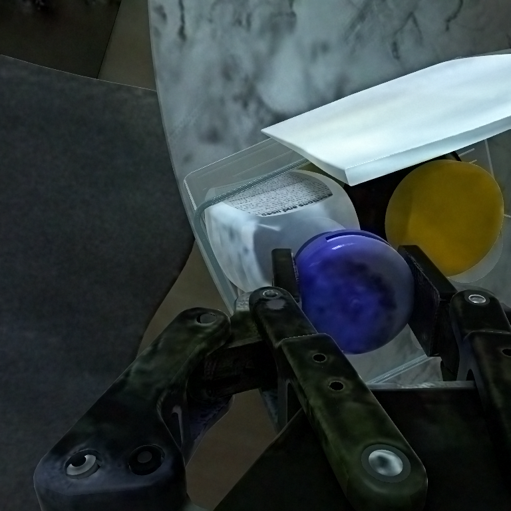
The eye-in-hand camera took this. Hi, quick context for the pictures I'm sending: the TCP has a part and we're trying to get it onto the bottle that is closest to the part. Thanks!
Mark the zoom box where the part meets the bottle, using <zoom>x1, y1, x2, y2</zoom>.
<zoom>260, 210, 430, 380</zoom>
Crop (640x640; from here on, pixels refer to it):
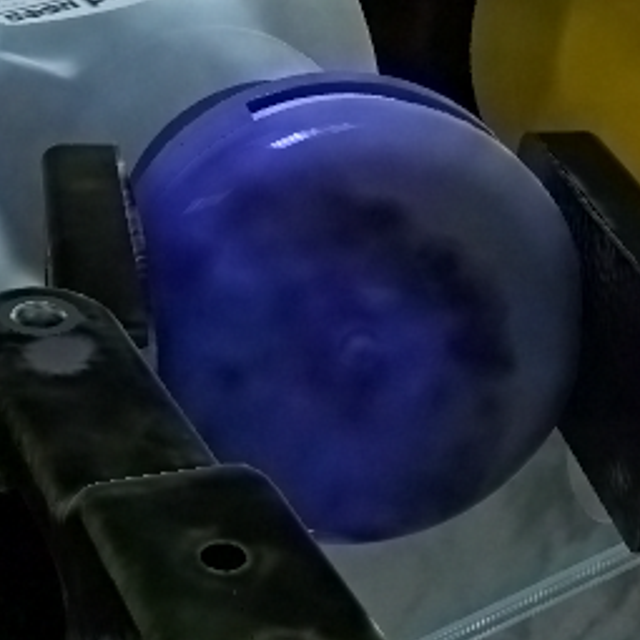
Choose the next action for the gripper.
Swing the part's rear end 12° to the right, pivoting on its leading end. Then slide it straight on.
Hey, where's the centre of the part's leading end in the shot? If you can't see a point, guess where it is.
(325, 282)
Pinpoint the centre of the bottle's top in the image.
(259, 227)
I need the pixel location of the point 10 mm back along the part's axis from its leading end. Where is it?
(347, 323)
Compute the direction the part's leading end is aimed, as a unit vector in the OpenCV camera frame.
[0.00, -0.29, 0.96]
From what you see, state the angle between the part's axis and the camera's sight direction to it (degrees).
23
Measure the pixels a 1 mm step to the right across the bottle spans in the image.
9.5
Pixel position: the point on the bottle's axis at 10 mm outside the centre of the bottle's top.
(297, 261)
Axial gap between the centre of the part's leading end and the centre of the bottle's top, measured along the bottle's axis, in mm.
16.6 mm
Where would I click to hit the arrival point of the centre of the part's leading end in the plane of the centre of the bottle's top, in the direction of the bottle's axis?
(260, 225)
